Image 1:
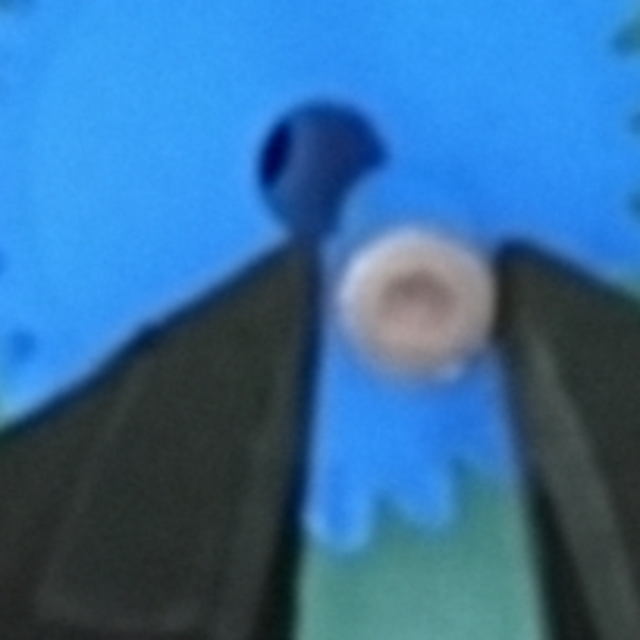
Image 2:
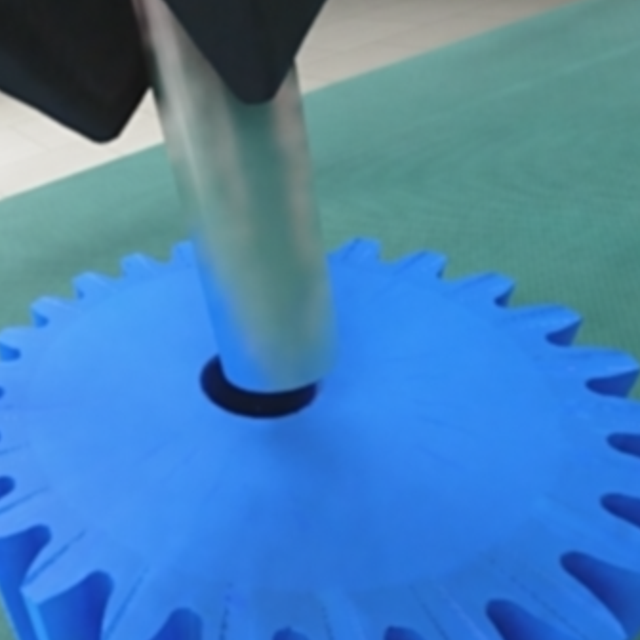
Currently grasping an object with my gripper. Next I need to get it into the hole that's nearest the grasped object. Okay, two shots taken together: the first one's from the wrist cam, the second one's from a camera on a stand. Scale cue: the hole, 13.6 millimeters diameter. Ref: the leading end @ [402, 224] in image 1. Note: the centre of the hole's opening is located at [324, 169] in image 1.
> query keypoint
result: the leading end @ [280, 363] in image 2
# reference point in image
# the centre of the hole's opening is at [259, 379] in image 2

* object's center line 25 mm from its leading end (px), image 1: [409, 259]
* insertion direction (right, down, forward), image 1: [-0.31, 0.00, 0.95]
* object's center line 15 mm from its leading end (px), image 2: [254, 235]
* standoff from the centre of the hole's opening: 0.8 cm
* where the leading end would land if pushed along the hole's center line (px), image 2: [276, 419]
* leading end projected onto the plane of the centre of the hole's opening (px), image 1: [379, 216]
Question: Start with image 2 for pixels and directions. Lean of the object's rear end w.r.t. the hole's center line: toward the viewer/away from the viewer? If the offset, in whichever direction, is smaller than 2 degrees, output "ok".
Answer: away
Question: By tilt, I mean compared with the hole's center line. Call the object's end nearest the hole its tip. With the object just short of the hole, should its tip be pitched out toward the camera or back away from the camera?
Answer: Back away from the camera
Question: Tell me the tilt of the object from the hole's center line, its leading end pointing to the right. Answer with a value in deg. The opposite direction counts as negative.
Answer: 13
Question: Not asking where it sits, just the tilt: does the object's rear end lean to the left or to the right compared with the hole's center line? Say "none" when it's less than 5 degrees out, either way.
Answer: left
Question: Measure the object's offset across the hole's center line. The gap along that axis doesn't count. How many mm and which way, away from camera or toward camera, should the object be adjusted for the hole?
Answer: 7 mm away from the camera.
